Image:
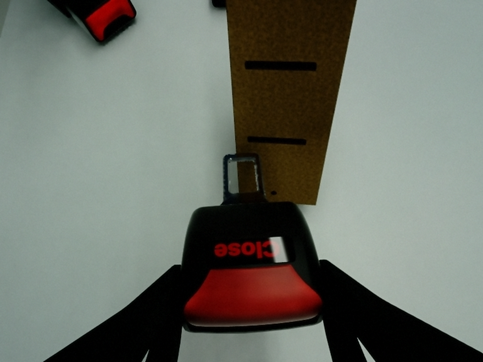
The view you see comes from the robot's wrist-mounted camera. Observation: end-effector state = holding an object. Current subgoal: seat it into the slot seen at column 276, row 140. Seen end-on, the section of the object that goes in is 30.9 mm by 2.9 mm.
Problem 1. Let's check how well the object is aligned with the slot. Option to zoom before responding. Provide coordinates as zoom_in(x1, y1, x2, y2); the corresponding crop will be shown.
zoom_in(40, 80, 310, 350)
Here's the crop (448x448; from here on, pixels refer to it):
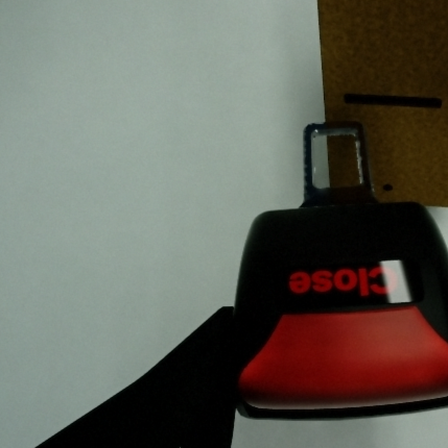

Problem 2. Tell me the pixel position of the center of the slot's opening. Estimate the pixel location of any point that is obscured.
(392, 100)

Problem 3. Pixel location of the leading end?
(333, 123)

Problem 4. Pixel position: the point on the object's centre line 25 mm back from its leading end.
(337, 181)

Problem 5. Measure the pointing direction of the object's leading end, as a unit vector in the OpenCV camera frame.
[-0.05, -0.73, 0.68]

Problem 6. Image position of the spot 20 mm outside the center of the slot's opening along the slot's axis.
(388, 141)

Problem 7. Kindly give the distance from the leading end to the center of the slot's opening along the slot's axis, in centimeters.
1.0

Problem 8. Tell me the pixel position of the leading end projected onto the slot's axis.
(390, 120)

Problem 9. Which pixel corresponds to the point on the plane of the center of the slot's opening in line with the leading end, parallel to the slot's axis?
(337, 104)

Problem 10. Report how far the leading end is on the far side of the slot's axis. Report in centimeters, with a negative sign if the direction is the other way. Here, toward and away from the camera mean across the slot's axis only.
0.5

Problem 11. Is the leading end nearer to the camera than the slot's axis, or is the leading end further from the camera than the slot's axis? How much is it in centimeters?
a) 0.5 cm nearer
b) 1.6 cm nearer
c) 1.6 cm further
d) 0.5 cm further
d

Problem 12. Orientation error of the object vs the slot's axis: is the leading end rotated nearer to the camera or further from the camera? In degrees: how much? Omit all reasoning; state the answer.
1 degree nearer
